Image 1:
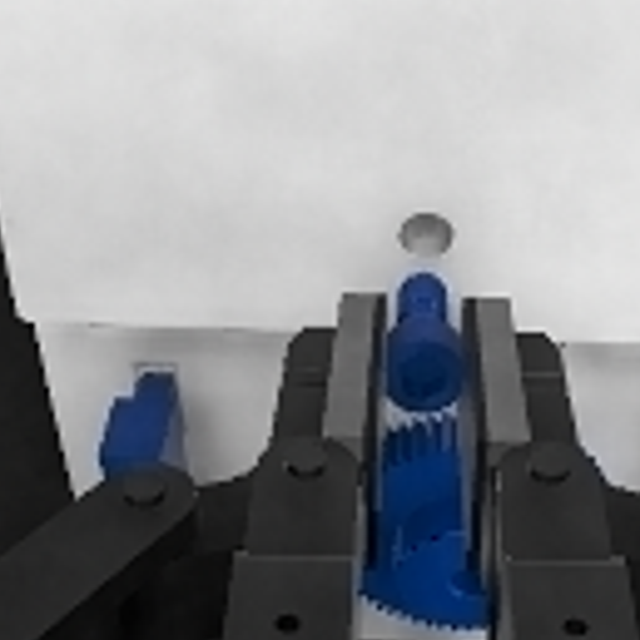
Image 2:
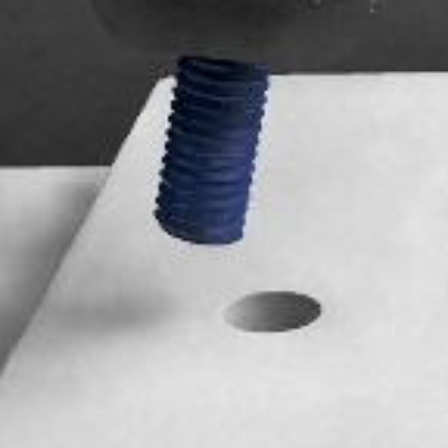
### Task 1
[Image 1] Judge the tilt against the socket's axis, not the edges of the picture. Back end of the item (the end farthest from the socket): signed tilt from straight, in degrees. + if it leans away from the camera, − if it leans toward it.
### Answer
-13°

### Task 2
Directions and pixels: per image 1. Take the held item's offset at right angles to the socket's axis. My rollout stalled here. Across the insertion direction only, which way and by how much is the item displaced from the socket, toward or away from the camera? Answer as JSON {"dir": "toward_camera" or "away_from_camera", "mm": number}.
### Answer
{"dir": "away_from_camera", "mm": 6.1}

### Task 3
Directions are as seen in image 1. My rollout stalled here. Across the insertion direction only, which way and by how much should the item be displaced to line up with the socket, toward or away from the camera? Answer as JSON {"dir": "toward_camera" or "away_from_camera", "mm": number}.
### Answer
{"dir": "toward_camera", "mm": 6.1}

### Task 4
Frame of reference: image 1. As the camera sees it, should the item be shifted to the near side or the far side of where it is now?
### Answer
the near side
